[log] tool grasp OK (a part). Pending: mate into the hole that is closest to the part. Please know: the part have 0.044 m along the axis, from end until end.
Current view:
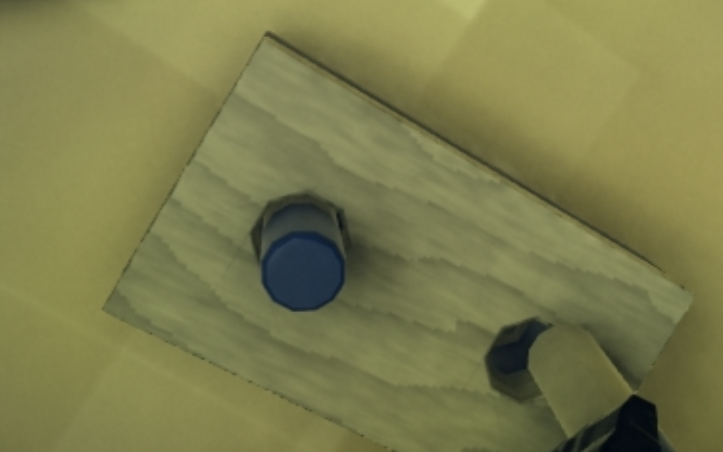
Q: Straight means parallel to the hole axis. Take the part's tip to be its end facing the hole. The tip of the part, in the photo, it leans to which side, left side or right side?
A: left

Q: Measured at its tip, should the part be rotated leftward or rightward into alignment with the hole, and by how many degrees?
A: Rightward, 2°

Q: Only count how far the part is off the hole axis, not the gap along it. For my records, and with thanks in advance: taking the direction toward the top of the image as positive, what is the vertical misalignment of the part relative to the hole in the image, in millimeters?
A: +1.4 mm

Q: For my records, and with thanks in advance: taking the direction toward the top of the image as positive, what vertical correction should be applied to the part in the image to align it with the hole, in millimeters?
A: -1.4 mm

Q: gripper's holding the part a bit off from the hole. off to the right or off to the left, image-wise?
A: to the right

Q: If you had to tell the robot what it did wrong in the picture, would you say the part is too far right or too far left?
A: I'd say it's too far right.

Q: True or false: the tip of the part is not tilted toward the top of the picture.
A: False

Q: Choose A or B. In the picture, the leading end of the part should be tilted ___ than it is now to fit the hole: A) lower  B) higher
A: A

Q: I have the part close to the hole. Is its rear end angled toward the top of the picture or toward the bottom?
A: Bottom
